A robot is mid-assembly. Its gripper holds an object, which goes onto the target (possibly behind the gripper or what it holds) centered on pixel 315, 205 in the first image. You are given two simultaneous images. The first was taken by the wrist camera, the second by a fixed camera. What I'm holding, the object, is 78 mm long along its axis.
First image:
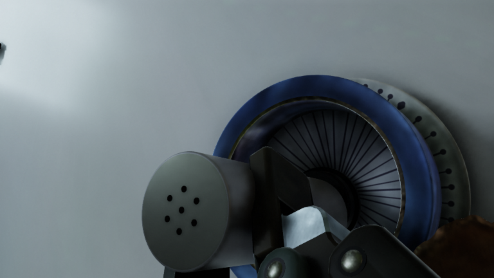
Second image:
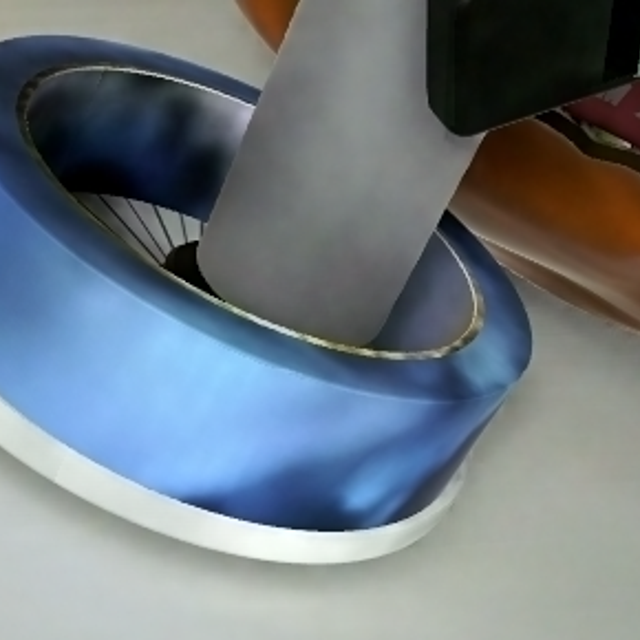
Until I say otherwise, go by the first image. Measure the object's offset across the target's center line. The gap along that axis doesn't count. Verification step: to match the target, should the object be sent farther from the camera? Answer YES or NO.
NO
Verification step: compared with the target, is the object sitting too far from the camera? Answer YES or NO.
YES
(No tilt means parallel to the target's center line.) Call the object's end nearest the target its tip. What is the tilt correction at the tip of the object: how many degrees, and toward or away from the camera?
3° away from the camera
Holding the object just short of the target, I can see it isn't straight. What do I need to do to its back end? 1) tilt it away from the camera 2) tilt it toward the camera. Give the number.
2
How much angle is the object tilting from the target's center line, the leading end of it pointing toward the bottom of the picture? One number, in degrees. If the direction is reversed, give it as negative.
+4
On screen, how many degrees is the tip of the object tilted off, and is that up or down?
4°, down
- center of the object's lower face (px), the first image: (311, 216)
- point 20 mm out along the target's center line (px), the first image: (296, 206)
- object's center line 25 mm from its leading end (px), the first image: (281, 214)
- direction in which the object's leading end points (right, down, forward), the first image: [0.56, 0.17, 0.81]
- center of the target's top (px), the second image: (254, 291)
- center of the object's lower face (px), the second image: (290, 284)
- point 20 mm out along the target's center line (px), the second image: (311, 184)
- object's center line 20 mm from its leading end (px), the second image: (342, 176)
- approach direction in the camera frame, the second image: [-0.43, 0.75, 0.50]
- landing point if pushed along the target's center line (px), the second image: (280, 304)
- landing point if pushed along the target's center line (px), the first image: (314, 215)
